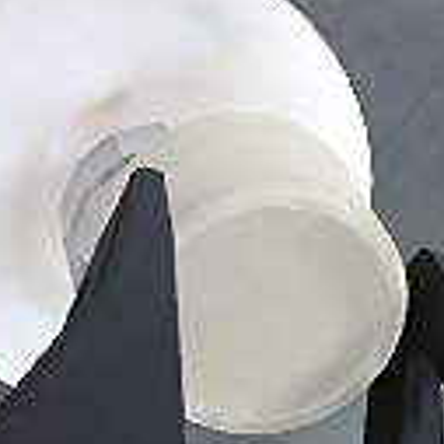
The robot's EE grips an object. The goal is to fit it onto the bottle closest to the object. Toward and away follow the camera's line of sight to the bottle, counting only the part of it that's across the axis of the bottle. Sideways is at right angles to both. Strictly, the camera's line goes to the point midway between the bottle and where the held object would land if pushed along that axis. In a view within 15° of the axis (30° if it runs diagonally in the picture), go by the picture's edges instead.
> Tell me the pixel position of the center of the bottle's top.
(170, 248)
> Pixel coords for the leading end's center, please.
(236, 239)
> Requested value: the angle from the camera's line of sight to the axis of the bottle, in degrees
18°
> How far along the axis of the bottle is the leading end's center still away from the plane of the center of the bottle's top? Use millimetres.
6.3 mm
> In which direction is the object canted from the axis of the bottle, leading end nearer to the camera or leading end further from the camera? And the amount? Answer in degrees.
nearer, 6°
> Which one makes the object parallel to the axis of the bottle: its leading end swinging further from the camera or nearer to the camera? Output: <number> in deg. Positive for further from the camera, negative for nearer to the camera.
6
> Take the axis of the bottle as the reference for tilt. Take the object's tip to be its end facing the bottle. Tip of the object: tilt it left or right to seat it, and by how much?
Left by 6°
